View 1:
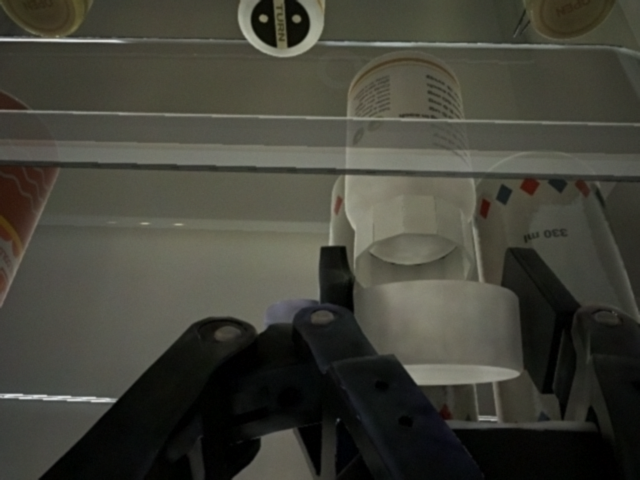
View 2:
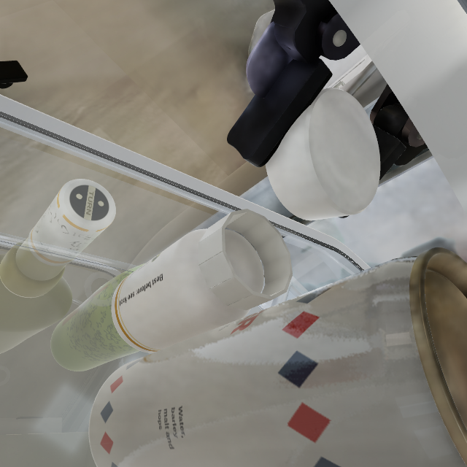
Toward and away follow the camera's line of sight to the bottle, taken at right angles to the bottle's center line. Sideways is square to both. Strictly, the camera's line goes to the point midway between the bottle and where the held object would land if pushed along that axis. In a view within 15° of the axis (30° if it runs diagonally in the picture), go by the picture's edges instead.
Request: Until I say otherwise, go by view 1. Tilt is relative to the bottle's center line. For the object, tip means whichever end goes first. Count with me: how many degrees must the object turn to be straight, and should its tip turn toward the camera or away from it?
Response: 19.1 degrees, away from the camera.
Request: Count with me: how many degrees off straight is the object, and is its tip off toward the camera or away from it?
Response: 19.1 degrees, toward the camera.
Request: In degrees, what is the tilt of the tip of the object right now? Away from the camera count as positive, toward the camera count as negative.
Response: -19.1°
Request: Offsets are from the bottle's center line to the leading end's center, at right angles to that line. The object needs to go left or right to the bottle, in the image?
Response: Left
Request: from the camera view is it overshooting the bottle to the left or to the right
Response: to the right
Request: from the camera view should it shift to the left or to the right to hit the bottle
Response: to the left
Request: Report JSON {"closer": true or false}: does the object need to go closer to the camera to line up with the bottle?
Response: {"closer": false}
